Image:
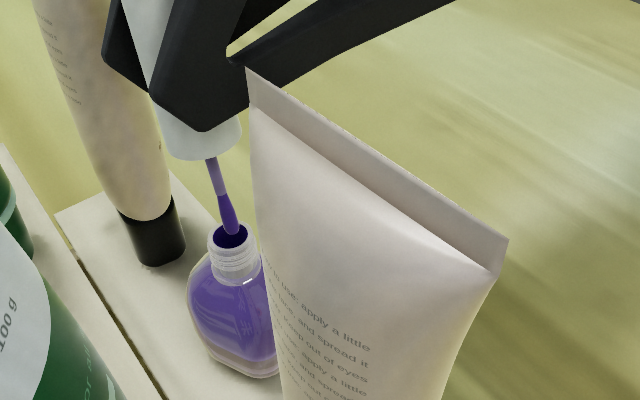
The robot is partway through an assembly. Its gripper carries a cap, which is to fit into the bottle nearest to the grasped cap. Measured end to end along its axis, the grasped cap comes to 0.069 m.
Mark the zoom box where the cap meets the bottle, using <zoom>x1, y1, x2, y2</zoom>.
<zoom>120, 150, 300, 330</zoom>
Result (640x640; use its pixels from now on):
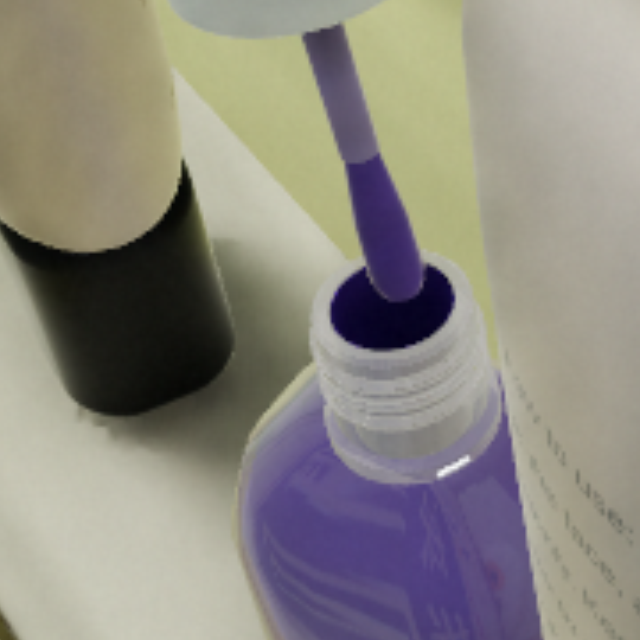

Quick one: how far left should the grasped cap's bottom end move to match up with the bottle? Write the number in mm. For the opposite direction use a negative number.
1.0

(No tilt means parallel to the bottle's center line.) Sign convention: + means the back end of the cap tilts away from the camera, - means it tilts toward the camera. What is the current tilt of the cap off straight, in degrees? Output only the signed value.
+8

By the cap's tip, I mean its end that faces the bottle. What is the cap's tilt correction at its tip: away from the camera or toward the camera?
The tip needs 8° away from the camera.

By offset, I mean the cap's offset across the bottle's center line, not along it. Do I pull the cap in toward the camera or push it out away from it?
Push it out away from the camera, 2.7 mm.

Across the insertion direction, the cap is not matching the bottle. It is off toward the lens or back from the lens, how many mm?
Toward the lens, 2.7 mm.

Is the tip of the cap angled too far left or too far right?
Too far right

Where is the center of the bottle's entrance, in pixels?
(391, 303)

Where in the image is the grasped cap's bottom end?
(402, 288)

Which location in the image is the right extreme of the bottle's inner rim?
(452, 290)

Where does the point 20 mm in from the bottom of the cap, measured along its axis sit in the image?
(332, 61)

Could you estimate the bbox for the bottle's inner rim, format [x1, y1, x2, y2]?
[330, 258, 452, 348]

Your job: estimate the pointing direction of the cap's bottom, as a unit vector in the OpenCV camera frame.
[0.14, 0.78, 0.61]

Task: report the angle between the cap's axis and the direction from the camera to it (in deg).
52°

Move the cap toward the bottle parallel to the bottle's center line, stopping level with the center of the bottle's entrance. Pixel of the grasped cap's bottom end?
(410, 326)

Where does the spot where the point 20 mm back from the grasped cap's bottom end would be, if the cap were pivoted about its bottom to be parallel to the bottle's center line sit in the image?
(360, 80)
